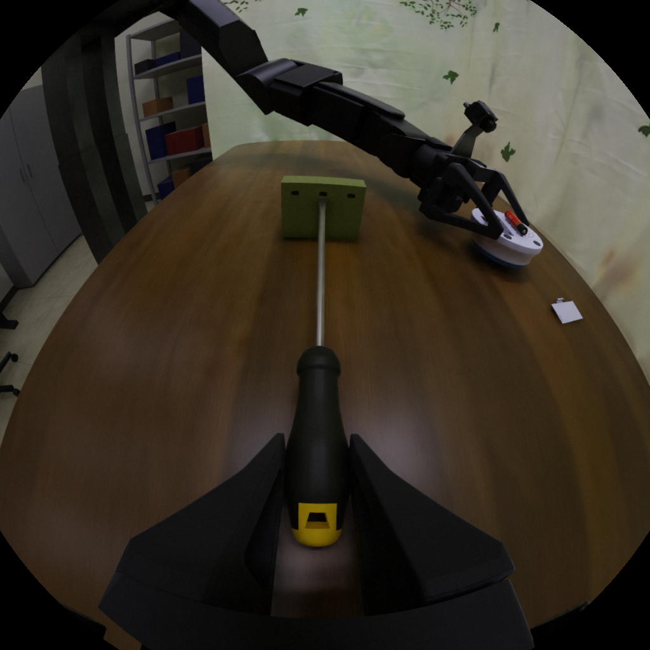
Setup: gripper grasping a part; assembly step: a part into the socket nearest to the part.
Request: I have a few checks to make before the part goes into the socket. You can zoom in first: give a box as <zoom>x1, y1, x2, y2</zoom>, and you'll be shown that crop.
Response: <zoom>270, 150, 370, 250</zoom>
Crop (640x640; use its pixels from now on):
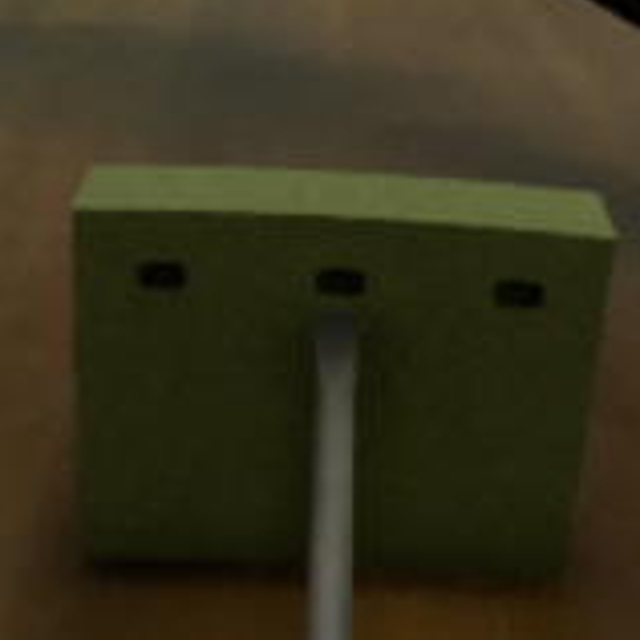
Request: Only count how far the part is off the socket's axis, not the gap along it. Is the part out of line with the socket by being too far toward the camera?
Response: No
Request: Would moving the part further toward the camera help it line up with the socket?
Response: Yes
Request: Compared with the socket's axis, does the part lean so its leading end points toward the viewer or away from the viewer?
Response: toward
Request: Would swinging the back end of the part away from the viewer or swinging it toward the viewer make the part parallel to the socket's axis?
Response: toward
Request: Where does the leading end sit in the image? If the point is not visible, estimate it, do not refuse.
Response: [336, 314]
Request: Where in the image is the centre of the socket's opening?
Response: [340, 282]
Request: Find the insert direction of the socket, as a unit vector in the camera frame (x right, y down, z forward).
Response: [0.01, -0.75, 0.66]
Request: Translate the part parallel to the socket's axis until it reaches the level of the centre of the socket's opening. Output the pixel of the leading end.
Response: [337, 312]
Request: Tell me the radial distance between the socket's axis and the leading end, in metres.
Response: 0.0047 m
